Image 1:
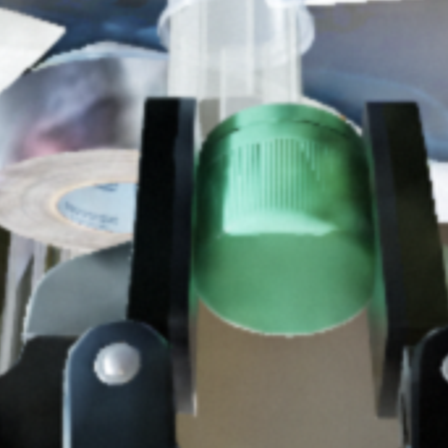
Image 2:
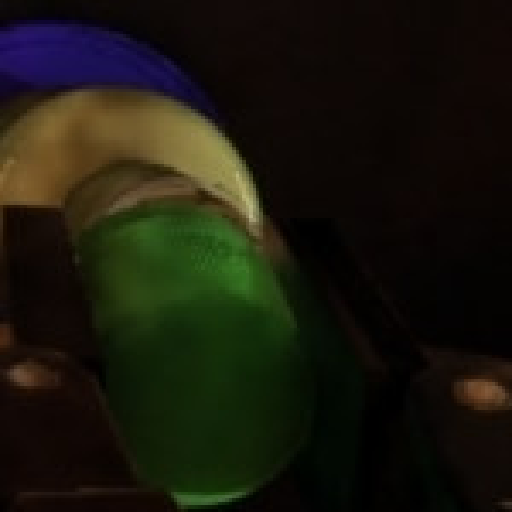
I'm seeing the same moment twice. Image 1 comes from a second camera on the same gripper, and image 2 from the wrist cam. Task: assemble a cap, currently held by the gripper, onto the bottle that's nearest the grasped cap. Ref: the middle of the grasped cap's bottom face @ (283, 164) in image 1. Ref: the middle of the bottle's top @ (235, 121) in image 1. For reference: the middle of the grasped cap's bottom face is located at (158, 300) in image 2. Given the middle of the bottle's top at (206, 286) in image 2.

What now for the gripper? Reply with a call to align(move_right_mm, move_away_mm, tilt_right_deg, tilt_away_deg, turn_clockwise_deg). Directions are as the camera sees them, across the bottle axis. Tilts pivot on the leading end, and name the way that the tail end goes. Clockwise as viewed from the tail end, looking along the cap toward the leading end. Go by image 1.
align(-7.0, 0.8, 0, 22, 0)
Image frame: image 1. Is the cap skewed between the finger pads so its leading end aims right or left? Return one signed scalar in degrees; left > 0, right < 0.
0
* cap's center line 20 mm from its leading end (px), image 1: (286, 276)
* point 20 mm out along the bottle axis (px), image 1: (234, 251)
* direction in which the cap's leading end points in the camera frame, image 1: [0.03, -0.62, 0.78]
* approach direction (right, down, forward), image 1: [0.02, -0.87, 0.50]
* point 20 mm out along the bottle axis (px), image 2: (248, 312)
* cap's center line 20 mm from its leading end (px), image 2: (192, 401)
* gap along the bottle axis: 7.2 mm
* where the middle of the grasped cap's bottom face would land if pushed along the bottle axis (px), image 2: (147, 291)
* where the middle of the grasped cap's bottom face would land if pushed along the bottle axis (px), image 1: (282, 118)
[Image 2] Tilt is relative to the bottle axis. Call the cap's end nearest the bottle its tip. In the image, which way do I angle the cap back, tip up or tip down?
Tip down
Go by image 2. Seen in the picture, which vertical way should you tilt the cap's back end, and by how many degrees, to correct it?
Up, 22°
